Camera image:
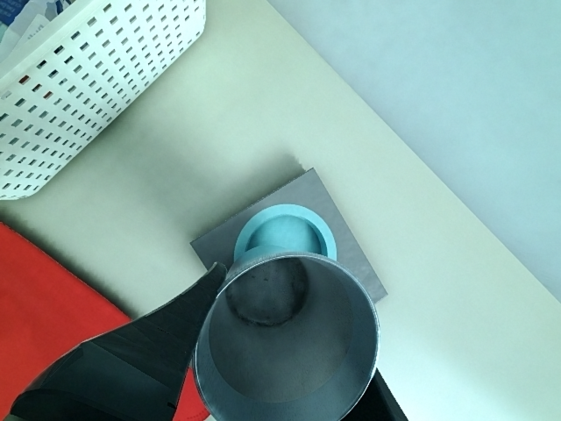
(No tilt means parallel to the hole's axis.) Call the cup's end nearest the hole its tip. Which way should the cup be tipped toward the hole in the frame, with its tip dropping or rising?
dropping

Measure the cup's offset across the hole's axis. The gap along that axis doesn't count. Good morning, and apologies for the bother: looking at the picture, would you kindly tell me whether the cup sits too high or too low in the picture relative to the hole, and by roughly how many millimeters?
Too low, by 18.6 mm

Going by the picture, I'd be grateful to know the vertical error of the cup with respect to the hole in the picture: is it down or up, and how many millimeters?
Down, 18.6 mm

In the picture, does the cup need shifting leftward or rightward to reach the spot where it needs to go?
It needs shifting rightward.

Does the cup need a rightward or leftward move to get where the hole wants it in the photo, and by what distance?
Rightward, 17.2 mm
